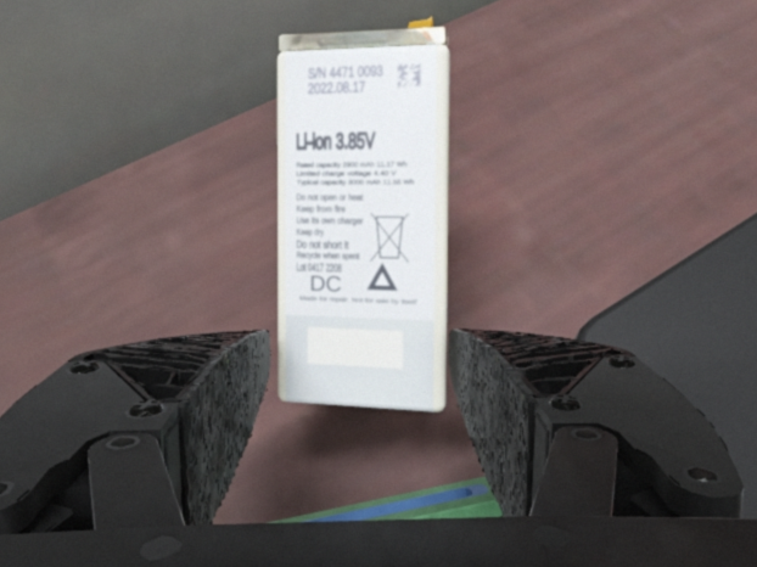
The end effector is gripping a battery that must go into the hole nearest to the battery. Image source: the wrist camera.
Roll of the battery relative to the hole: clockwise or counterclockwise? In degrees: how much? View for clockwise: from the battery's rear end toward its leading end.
clockwise, 17 degrees
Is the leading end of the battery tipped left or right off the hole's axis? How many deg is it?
left, 10 degrees
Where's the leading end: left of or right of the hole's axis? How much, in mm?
right, 0.3 mm
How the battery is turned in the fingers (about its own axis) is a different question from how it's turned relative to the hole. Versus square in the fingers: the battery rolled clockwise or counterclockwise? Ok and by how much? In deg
clockwise, 16 degrees
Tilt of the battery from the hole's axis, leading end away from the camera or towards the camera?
away
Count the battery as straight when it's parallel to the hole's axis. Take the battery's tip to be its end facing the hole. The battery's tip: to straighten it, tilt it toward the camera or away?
Toward, by 12°.
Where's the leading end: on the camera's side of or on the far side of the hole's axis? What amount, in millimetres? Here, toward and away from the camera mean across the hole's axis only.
camera's side, 5.2 mm
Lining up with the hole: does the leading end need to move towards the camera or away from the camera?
away
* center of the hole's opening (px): [377, 511]
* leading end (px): [360, 406]
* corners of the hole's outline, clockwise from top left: [283, 526], [468, 486], [474, 495], [278, 537]
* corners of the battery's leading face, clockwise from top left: [276, 402], [283, 398], [446, 409], [443, 414]
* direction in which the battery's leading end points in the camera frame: [-0.01, 1.00, 0.05]
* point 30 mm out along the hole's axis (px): [357, 393]
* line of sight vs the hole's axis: 77 degrees
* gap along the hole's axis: 27.1 mm
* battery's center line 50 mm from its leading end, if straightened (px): [327, 216]
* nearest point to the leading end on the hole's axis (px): [359, 404]
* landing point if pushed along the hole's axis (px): [379, 515]
